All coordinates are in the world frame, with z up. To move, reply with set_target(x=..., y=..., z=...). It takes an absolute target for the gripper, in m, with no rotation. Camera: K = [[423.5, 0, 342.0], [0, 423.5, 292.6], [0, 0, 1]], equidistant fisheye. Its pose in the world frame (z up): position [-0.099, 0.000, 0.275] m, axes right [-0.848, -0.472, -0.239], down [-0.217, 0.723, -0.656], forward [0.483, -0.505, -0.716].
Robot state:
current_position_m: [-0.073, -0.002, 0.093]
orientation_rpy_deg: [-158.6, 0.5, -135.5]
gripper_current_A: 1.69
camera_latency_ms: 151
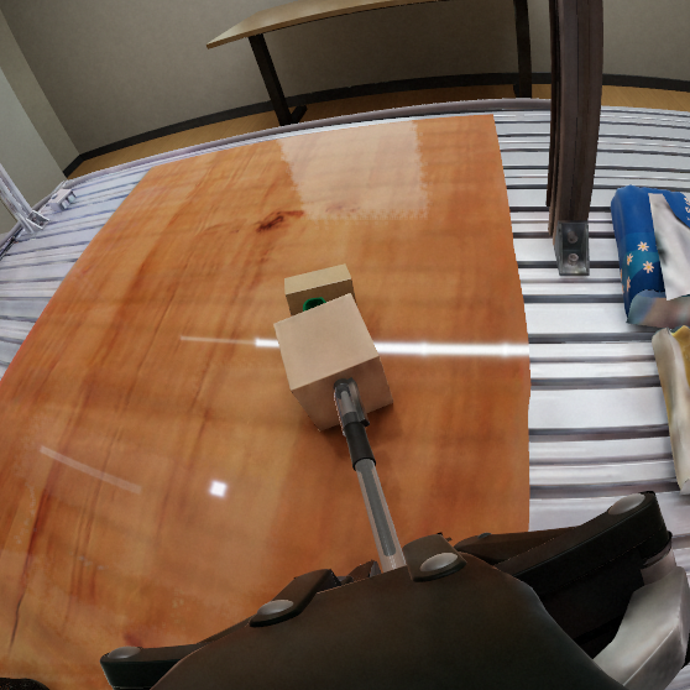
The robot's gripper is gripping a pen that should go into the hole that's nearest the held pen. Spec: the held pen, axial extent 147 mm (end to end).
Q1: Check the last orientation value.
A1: [-158.6, 0.5, -135.5]

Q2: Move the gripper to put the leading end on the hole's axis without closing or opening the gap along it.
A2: set_target(x=-0.066, y=0.001, z=0.100)

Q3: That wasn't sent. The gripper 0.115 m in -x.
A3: set_target(x=-0.188, y=-0.002, z=0.093)
